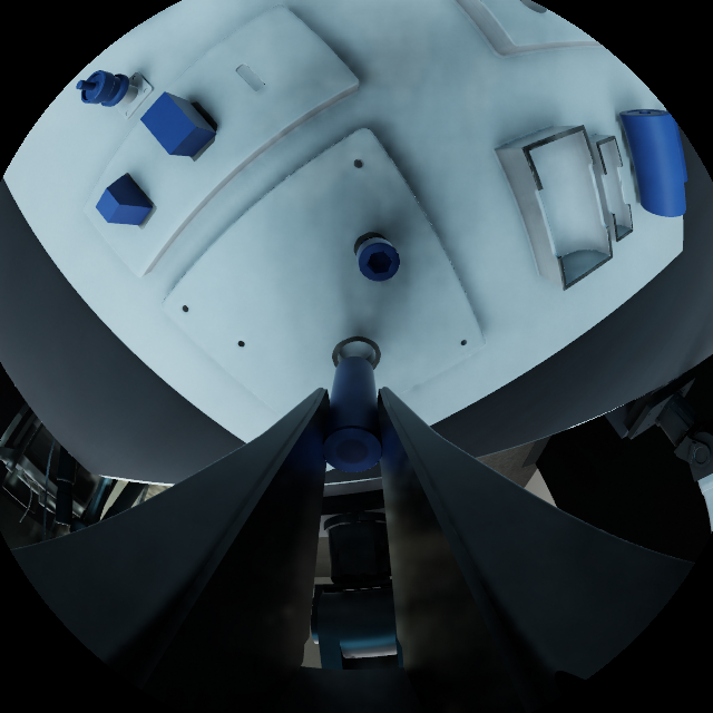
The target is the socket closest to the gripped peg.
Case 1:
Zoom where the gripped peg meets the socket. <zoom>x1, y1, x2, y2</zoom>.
<zoom>270, 280, 510, 520</zoom>
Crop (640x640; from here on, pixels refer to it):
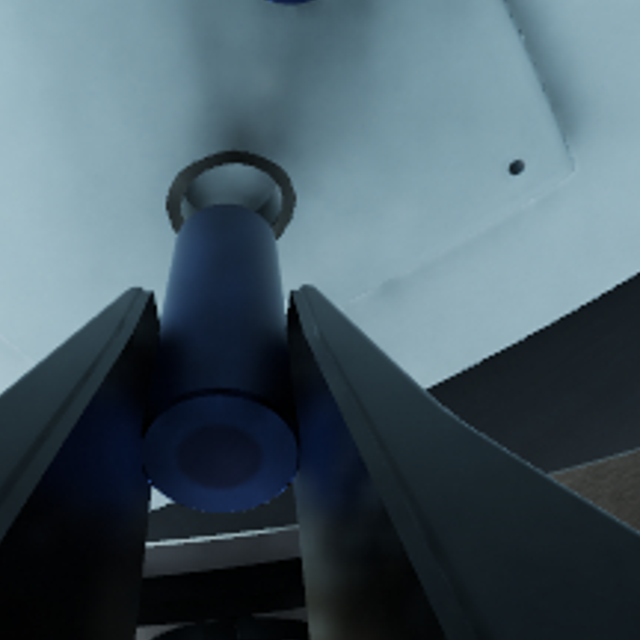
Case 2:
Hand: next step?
Swing the gripped peg's rear end 3° right and 16° to the far side, pivoting on its leading end. Move the gripped peg 1.9 mm right. Then slide it straight in.
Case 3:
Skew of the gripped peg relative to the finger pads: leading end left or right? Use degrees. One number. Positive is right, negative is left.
0
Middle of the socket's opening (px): (232, 206)
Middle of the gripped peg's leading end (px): (225, 250)
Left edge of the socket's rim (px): (181, 212)
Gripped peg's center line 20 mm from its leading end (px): (224, 312)
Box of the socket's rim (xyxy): [181, 164, 282, 245]
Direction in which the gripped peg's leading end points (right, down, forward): [0.00, -0.34, 0.94]
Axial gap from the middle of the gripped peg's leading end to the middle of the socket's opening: 11.9 mm
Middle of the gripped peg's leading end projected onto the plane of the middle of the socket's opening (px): (220, 206)
